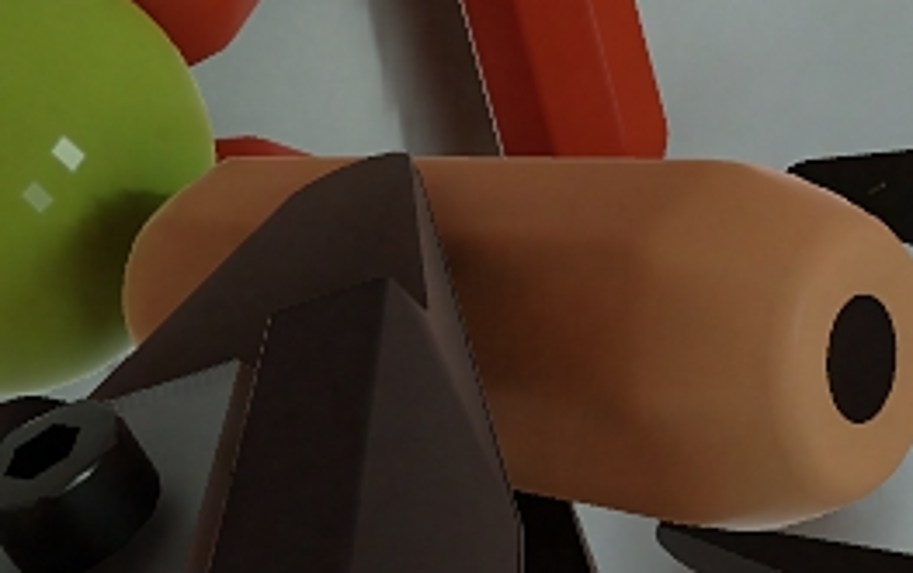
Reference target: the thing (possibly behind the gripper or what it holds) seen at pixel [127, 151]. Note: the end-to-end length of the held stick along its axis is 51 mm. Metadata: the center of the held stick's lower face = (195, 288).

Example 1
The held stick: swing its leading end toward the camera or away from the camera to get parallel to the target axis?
Toward
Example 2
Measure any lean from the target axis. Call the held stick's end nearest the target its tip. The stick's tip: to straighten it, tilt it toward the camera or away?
Toward, by 2.0°.
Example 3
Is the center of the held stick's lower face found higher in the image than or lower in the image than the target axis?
Lower
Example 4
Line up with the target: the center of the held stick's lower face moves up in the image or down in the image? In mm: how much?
Up, 10.2 mm
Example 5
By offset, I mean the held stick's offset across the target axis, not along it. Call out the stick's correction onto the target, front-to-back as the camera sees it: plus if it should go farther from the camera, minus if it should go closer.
-1.3 mm
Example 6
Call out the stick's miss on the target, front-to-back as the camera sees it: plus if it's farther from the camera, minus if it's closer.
+1.3 mm
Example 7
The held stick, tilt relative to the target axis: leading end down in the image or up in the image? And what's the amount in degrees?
Up, 6.3°
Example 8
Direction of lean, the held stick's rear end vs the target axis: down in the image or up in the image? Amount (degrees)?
Down, 6.3°
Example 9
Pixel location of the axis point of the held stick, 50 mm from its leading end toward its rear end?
(852, 358)
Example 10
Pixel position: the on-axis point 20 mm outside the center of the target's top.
(319, 114)
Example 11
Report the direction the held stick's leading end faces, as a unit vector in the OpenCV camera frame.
[-0.65, 0.00, 0.76]
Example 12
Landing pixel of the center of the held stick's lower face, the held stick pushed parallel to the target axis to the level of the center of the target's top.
(159, 291)
